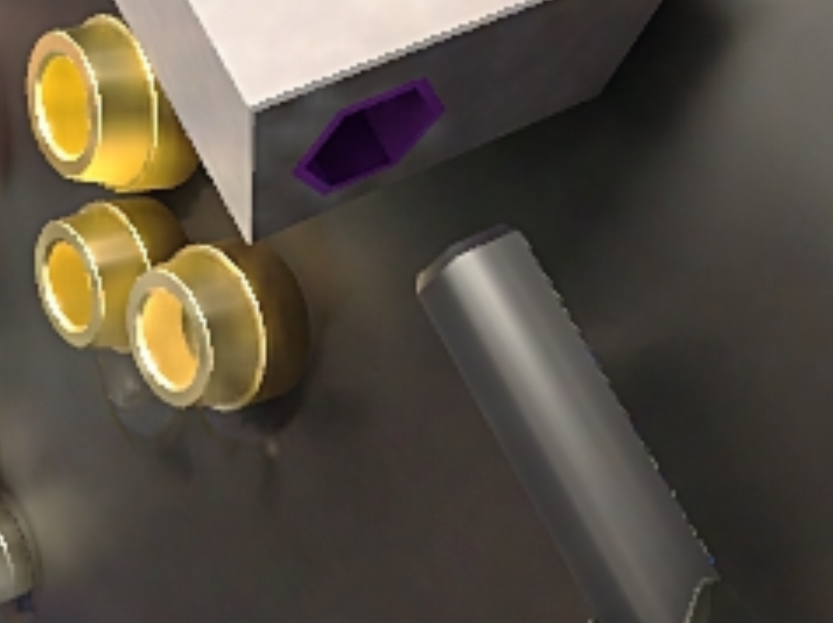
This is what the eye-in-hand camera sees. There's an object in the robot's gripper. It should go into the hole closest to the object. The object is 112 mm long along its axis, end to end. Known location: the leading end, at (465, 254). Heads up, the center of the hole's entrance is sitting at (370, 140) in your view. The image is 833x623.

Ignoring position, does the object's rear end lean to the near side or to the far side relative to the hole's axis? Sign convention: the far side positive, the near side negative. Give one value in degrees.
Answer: -1
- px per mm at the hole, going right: 7.7
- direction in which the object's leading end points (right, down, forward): [-0.47, -0.87, 0.14]
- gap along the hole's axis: 20 mm
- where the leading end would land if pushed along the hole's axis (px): (391, 127)
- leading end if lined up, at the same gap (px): (444, 267)
